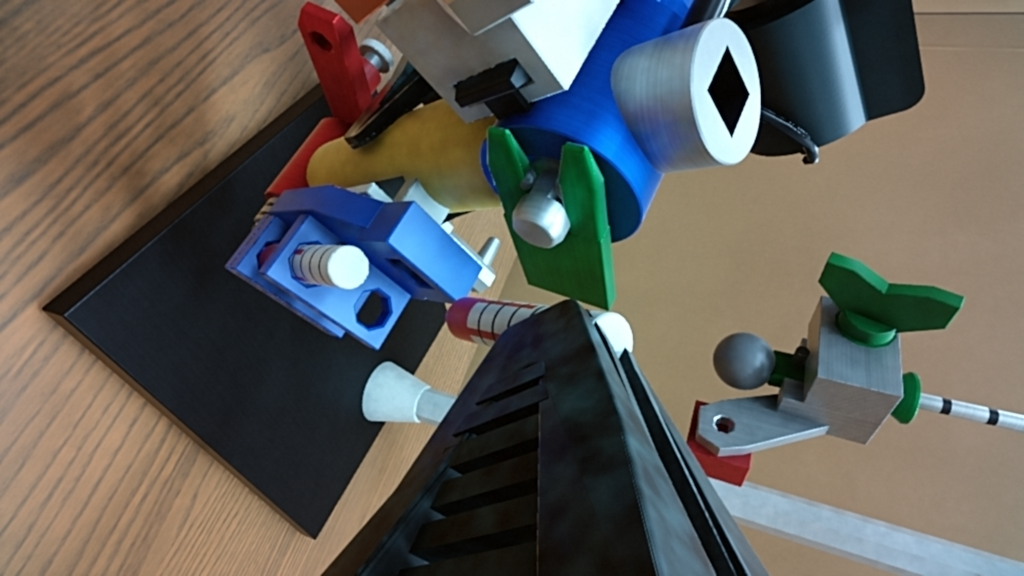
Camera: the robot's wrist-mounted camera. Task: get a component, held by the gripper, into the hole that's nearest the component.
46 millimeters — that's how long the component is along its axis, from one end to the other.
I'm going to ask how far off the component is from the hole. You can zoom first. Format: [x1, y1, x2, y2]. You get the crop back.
[330, 180, 580, 430]
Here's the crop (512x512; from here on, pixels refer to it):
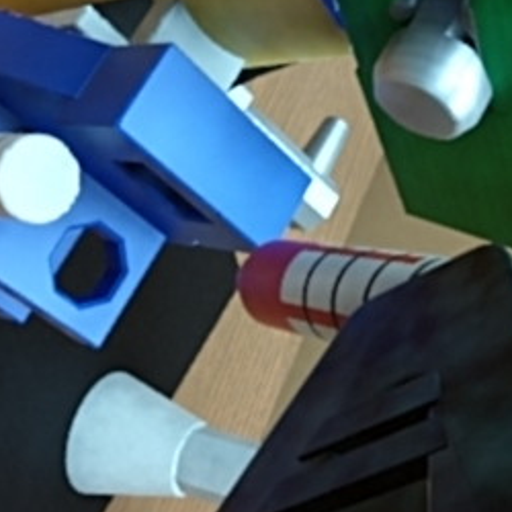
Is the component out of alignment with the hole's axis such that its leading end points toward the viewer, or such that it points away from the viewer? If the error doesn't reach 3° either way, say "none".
away
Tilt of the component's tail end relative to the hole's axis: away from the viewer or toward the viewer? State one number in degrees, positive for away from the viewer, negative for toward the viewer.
-11
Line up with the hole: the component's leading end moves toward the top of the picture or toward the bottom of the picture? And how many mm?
down, 1.9 mm
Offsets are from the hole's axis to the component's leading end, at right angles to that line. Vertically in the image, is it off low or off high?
High
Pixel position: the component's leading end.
(265, 281)
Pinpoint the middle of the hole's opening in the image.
(89, 265)
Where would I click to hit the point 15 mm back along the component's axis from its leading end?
(340, 294)
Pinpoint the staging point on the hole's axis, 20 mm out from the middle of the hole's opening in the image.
(177, 282)
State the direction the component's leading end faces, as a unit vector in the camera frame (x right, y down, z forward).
[-0.53, -0.04, 0.84]
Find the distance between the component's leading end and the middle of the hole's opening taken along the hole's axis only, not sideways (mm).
35.4 mm
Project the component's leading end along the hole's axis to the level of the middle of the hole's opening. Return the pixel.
(93, 250)
